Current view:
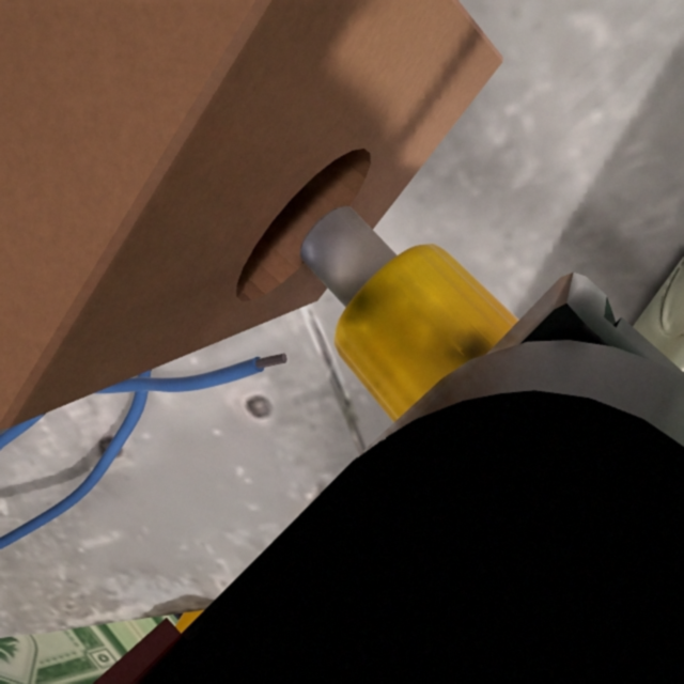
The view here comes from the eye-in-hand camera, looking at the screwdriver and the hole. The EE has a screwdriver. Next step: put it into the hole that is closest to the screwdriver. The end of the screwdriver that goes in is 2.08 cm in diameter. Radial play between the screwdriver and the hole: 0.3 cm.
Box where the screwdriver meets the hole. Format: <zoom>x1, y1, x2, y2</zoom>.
<zoom>130, 100, 520, 490</zoom>
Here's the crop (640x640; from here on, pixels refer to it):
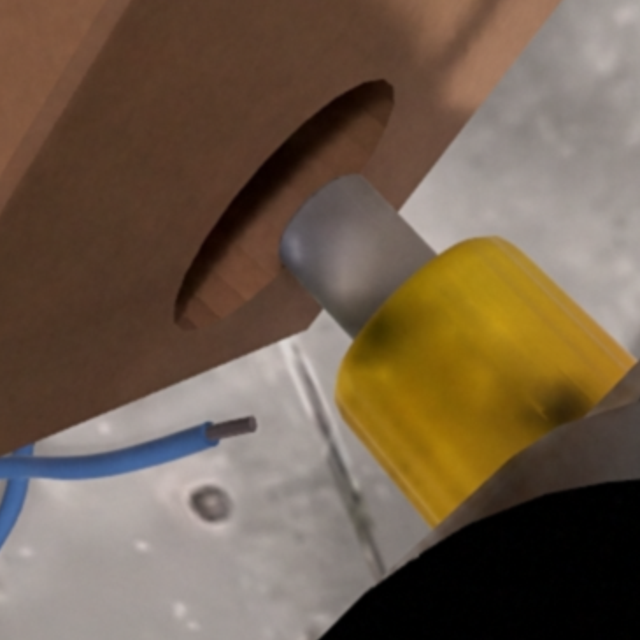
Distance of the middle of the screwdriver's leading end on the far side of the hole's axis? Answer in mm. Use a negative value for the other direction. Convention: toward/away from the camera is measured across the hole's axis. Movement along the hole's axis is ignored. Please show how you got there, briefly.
Leading end at (317, 214), hole at (286, 210)
Gap along the axis ≈ 1.5 mm
Pushed straight in, it lands at (305, 203)
Its miss has a component of 9.2 px to the far side
Scale that way ≈ 3.05 px/mm
Offset = 9.2 / 3.05 = 3.0 mm
=> +3.0
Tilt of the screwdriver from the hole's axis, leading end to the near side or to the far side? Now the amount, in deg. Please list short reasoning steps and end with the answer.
If it were straight, the screwdriver would be seen about 76° from end-on
It's seen about 68° from end-on
Its back end leans 76 - 68 = 8° to the near side, so its leading end points to the far side
=> far side, 8°
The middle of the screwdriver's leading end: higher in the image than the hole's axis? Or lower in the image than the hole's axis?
higher
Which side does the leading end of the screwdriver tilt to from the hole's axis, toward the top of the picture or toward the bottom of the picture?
up
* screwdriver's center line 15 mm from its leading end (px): (433, 338)
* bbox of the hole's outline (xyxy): [174, 80, 393, 329]
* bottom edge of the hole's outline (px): (182, 332)
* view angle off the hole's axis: 75°
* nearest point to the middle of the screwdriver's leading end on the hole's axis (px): (299, 222)
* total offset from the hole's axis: 3.4 mm
